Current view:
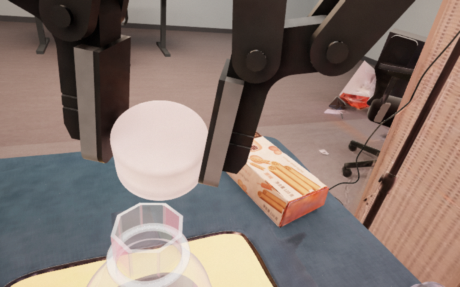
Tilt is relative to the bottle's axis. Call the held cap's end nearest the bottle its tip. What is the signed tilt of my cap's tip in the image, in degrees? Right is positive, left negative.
2°
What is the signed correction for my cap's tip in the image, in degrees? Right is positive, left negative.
-2°
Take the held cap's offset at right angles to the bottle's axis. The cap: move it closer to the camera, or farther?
Closer
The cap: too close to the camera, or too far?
Too far
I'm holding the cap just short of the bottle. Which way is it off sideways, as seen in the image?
Right.
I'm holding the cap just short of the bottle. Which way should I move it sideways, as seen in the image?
Left.
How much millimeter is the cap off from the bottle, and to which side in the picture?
4.9 mm to the right
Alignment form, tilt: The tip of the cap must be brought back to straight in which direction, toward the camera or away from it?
The tip must be brought back 21° toward the camera.
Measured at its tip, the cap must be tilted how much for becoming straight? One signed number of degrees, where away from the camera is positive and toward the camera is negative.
-21°
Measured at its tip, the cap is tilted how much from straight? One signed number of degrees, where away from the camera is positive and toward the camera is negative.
+21°
